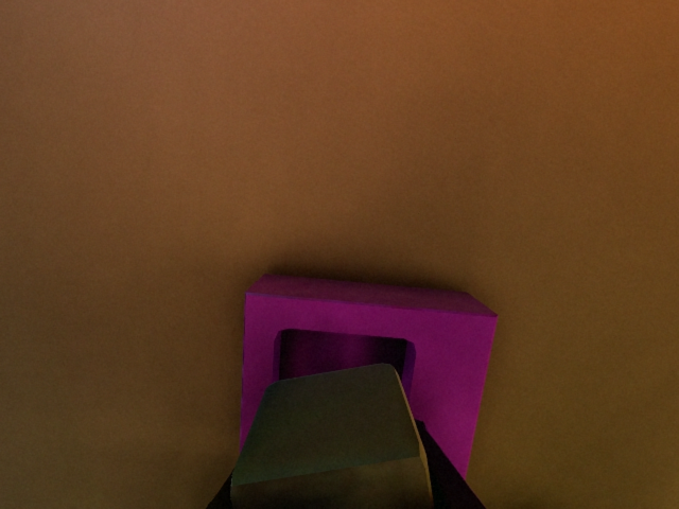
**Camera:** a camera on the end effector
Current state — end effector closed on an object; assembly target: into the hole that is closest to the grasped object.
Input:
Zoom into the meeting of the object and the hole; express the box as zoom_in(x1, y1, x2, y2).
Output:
zoom_in(190, 229, 470, 509)
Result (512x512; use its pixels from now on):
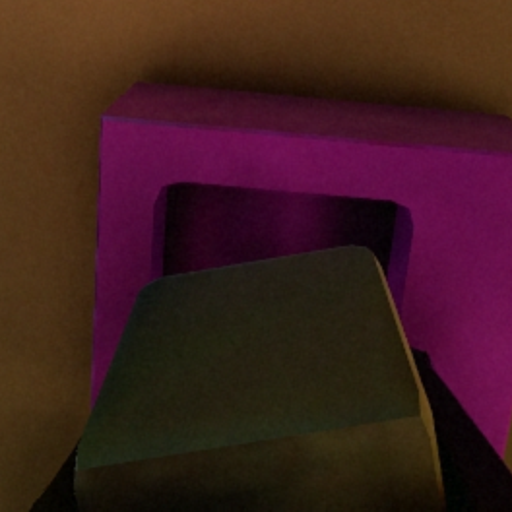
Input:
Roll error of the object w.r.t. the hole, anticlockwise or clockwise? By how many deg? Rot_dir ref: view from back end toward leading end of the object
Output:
16° anticlockwise
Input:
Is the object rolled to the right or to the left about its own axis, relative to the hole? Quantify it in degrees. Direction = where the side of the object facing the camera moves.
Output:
16° left
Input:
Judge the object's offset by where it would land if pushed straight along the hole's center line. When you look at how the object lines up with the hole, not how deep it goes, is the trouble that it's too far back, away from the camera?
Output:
Yes
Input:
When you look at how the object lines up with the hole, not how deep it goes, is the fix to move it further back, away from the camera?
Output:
No
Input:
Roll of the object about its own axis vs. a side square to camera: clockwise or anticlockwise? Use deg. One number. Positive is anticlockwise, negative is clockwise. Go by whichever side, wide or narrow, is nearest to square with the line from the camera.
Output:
10
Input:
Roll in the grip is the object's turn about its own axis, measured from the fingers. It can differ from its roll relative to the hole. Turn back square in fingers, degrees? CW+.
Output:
+9°
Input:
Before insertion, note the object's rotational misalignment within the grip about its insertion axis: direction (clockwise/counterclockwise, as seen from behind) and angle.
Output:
Counterclockwise, 9°
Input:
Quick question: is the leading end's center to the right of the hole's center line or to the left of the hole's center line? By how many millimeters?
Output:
0.3 mm right
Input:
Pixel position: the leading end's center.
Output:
x=276, y=356
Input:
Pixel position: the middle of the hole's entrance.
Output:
x=274, y=308
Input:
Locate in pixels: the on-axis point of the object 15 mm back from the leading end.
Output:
x=276, y=432
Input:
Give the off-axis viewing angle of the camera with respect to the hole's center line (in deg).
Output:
37
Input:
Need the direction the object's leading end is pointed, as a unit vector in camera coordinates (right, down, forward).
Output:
[0.00, -0.17, 0.98]
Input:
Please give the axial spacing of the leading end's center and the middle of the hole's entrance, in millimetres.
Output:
3.5
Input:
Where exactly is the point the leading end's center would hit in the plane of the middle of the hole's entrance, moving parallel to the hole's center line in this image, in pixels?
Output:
x=276, y=341
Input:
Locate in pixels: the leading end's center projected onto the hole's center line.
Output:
x=274, y=322
